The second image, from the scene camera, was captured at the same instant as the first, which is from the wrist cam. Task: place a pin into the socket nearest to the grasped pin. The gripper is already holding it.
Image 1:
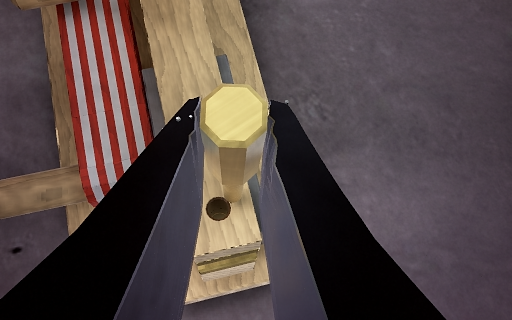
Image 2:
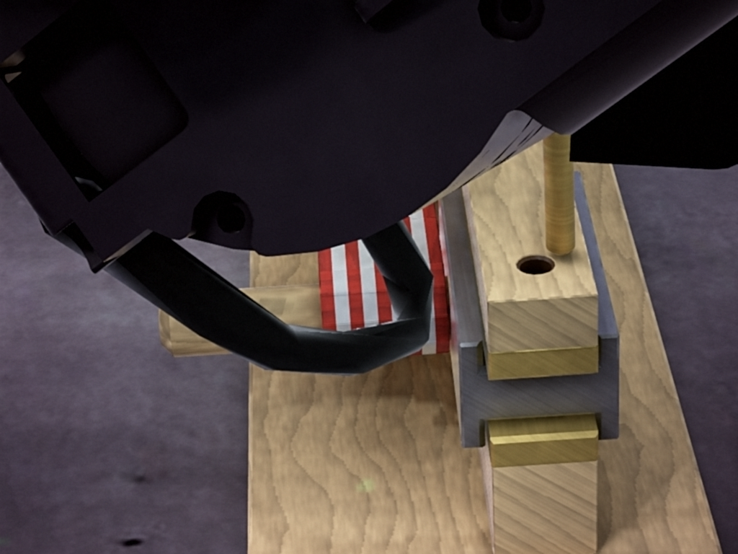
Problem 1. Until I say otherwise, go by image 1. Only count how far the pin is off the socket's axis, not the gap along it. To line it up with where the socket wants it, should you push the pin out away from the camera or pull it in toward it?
Pull in
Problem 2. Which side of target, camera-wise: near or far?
Far.
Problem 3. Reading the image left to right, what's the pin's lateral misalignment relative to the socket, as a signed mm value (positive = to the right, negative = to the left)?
+5 mm
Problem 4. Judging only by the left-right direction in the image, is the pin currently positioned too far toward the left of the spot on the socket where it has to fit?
No
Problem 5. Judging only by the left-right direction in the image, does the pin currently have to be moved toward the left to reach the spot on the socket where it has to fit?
Yes
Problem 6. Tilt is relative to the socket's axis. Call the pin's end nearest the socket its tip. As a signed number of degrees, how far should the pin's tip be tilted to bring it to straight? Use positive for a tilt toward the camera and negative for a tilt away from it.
+6°
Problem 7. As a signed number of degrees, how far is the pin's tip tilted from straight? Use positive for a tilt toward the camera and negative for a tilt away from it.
-6°
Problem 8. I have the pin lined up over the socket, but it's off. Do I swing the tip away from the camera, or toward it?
Toward the camera.
